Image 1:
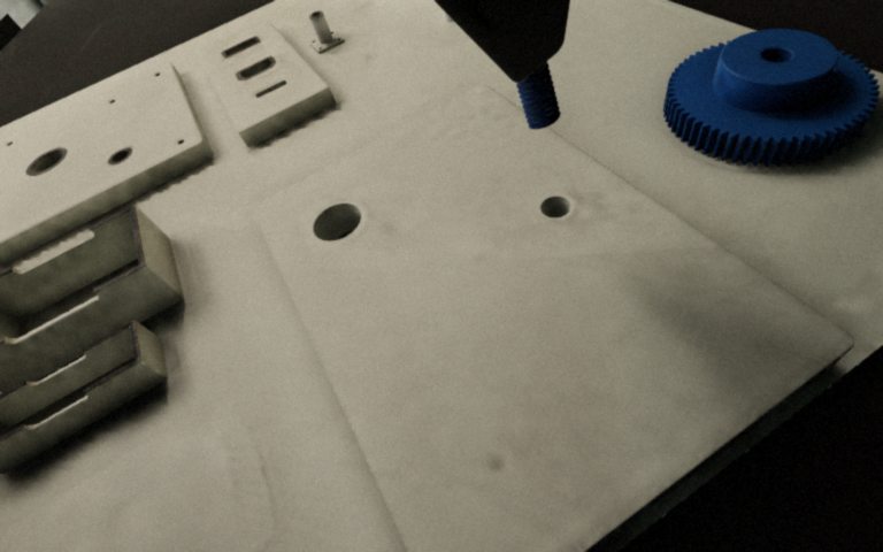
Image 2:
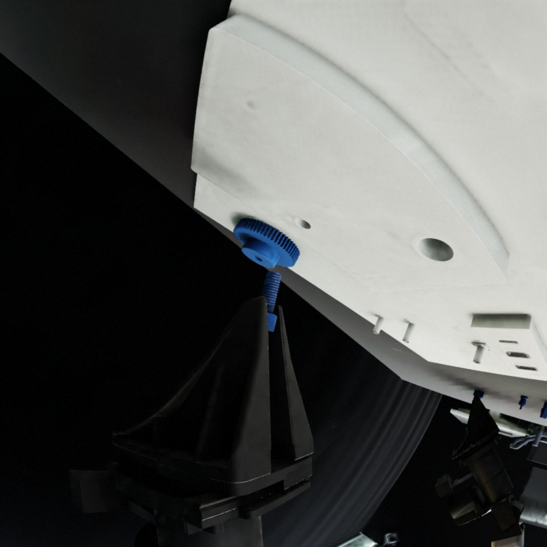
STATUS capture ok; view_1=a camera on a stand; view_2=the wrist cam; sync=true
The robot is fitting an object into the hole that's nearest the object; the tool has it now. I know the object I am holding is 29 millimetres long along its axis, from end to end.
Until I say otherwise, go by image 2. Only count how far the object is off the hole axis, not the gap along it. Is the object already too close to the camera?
Yes

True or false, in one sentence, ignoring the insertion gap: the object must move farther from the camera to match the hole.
True, it must move farther from the camera.

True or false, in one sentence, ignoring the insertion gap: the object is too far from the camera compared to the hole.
False, it is not too far from the camera.

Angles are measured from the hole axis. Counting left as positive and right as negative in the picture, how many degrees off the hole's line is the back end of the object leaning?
-15.5°

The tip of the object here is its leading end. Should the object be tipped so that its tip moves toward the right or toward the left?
Its tip should move toward the right.
